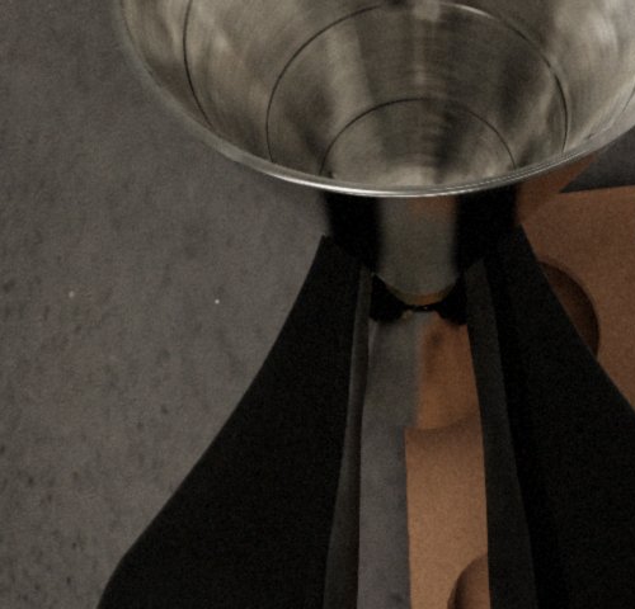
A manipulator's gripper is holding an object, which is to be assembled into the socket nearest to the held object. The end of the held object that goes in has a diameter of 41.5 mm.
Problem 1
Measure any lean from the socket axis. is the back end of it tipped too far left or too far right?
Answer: right

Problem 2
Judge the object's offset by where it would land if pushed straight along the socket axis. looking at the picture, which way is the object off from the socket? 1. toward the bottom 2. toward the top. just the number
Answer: 1

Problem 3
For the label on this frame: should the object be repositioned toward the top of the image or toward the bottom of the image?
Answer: Top

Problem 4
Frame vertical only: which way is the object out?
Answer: Toward the bottom

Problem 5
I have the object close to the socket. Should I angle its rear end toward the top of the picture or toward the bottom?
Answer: Bottom

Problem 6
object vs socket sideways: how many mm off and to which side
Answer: 22 mm, left

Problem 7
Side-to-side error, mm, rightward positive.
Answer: -22 mm
